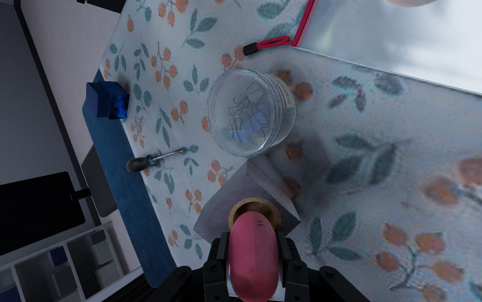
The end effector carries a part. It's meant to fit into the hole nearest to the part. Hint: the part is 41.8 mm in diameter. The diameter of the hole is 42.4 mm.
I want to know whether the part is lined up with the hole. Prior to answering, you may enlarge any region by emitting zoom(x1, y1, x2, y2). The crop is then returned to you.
zoom(180, 142, 340, 302)
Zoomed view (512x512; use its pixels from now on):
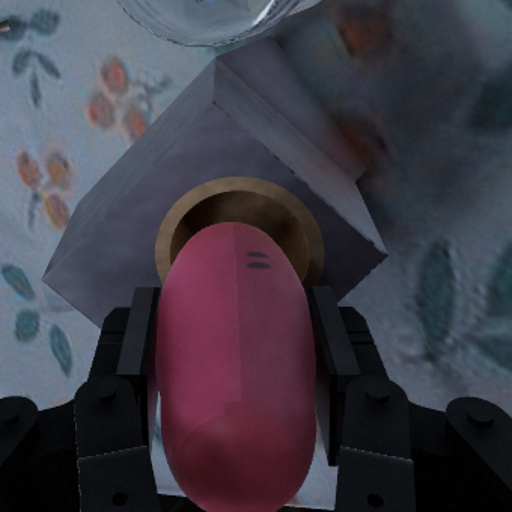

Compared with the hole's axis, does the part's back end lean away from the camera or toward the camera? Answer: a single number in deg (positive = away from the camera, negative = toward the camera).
0.3

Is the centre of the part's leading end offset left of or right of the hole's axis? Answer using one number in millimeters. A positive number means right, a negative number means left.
-2.6

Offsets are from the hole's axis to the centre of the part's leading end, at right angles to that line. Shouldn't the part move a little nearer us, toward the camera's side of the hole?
Yes

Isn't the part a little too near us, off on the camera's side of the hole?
No

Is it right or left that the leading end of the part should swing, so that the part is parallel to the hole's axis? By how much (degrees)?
Right, 0.8 deg

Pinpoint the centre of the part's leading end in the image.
(231, 271)

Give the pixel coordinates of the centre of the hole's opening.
(239, 255)

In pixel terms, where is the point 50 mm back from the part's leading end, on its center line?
(236, 395)

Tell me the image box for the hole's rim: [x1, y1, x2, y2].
[170, 190, 309, 318]

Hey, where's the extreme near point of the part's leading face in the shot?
(229, 220)

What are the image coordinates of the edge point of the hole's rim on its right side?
(309, 254)

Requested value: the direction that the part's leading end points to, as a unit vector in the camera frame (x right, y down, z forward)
[0.03, -0.20, 0.98]

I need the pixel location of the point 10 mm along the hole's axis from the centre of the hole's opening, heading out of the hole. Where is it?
(240, 274)

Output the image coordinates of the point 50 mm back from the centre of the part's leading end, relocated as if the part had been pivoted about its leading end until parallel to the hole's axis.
(233, 394)

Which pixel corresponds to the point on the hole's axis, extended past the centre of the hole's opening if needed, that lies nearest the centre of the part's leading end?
(239, 258)

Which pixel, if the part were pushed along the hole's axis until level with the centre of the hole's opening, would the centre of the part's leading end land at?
(231, 268)

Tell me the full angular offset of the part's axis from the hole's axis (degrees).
0.9 deg
